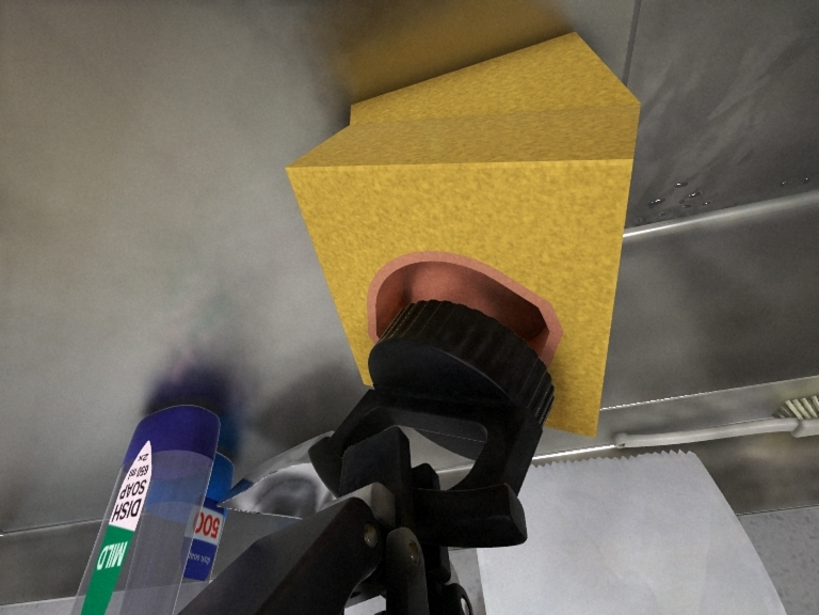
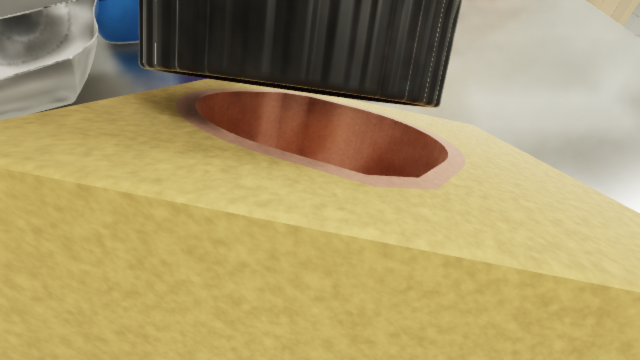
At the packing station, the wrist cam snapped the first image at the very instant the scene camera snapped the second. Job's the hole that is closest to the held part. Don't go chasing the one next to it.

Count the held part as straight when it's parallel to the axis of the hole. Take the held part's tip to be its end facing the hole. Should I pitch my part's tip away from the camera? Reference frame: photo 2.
Yes.
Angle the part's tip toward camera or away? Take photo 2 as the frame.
away
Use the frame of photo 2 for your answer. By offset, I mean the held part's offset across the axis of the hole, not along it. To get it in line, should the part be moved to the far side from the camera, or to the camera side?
To the far side from the camera, 8 mm.
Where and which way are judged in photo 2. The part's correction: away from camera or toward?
Away from the camera.
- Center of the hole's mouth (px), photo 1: x=452, y=333
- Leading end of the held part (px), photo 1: x=467, y=365
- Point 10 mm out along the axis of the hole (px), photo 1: x=443, y=350
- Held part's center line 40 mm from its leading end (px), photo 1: x=416, y=449
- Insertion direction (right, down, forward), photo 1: [0.40, -0.62, 0.68]
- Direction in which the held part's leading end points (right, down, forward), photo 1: [0.51, -0.65, 0.57]
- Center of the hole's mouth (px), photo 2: x=326, y=119
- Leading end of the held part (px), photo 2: x=297, y=90
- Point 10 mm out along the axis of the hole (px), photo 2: x=333, y=84
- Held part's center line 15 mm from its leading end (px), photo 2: x=304, y=26
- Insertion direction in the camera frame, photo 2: [-0.19, 0.90, 0.40]
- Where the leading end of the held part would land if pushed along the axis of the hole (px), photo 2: x=293, y=119
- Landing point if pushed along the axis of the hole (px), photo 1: x=473, y=352
